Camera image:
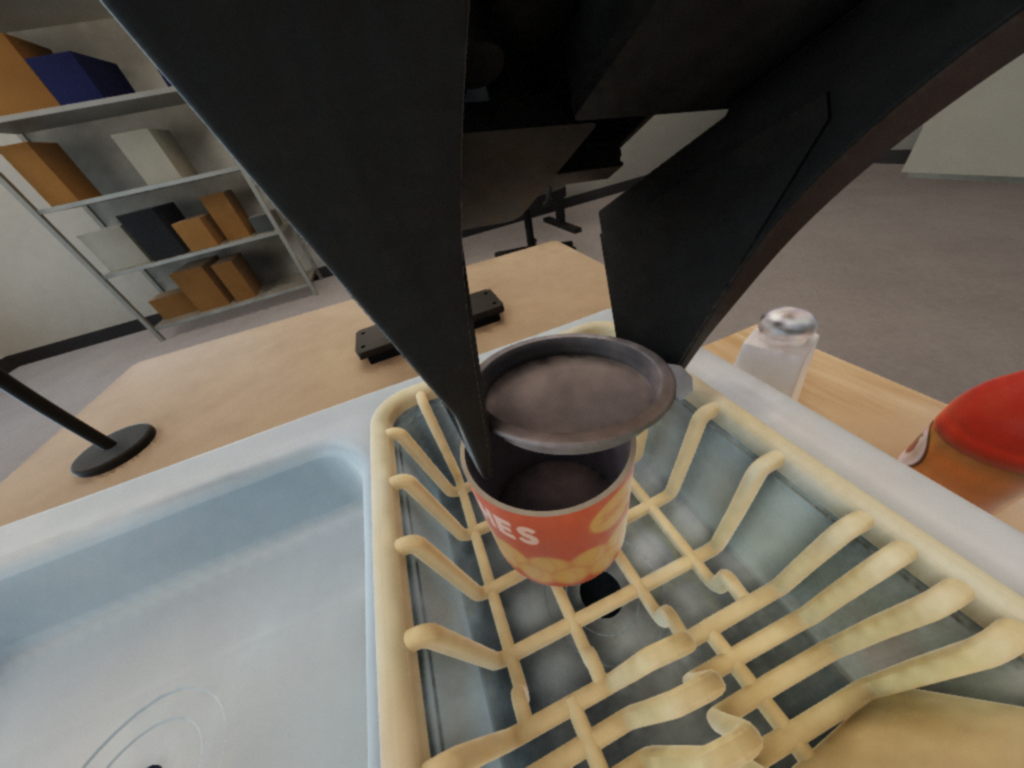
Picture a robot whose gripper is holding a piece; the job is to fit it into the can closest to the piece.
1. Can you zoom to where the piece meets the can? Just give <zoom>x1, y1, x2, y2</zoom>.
<zoom>400, 250, 820, 670</zoom>
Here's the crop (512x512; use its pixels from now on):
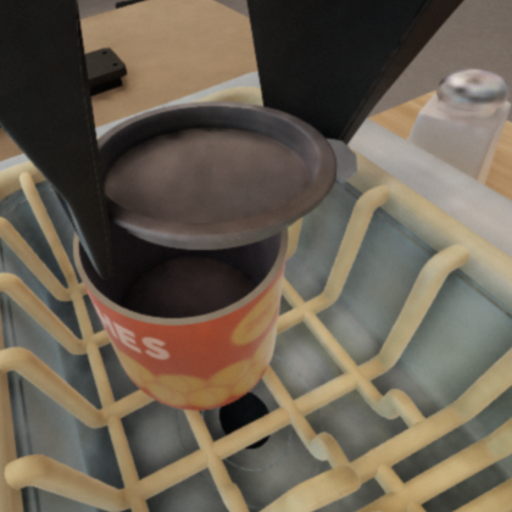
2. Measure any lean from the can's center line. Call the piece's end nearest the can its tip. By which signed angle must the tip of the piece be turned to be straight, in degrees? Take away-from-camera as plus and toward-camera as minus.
+7.4°
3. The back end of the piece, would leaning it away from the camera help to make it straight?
No
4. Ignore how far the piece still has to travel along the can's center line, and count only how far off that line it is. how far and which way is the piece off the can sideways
9.2 mm right
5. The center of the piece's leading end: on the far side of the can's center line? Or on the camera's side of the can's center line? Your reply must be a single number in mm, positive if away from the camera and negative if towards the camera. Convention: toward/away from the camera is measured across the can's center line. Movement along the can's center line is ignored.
5.4
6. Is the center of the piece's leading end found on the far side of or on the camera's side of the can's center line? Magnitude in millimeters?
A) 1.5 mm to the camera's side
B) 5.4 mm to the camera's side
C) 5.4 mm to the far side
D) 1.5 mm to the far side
C
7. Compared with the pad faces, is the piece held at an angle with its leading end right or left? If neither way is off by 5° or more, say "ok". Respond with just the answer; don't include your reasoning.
ok
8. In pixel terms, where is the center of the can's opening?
(176, 226)
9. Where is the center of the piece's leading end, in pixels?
(202, 177)
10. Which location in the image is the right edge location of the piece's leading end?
(308, 167)
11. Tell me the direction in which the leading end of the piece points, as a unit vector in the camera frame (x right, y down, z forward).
[0.13, 0.84, 0.53]
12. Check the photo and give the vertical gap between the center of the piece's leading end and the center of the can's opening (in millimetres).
13.3 mm
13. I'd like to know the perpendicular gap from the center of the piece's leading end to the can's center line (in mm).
10.7 mm
